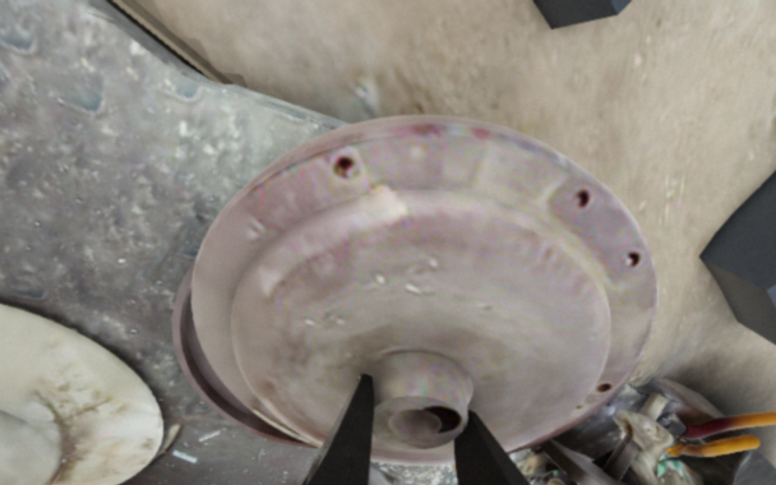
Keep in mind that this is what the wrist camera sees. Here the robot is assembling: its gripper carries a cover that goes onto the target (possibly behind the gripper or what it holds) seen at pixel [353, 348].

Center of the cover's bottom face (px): (412, 328)
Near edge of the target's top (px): (319, 190)
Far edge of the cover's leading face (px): (422, 436)
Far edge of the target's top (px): (374, 445)
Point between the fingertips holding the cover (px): (420, 398)
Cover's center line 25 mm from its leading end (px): (413, 369)
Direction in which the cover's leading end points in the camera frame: [0.05, -0.54, 0.84]
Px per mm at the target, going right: 1.6
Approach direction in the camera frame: [-0.12, -0.47, 0.87]
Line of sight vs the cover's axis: 45°
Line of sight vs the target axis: 44°
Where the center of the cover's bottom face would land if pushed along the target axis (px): (403, 299)
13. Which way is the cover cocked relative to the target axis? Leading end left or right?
Right
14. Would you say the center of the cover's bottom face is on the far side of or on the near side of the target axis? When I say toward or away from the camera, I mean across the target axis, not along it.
Near side
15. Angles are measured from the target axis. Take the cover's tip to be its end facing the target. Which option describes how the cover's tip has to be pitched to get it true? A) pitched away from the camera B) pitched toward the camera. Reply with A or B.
A
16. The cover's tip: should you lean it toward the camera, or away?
away
